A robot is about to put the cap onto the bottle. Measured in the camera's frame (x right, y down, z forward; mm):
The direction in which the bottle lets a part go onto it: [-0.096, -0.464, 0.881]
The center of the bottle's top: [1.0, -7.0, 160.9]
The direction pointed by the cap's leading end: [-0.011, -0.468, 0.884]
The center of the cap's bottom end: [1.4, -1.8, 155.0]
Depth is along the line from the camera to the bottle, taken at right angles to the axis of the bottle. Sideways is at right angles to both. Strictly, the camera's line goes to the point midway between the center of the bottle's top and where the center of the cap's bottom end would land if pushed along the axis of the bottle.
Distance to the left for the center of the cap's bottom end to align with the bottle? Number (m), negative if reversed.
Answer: -0.001

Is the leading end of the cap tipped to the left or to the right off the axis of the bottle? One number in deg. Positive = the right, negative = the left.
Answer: 5

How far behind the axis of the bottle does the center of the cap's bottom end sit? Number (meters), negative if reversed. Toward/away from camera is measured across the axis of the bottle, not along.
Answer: 0.002
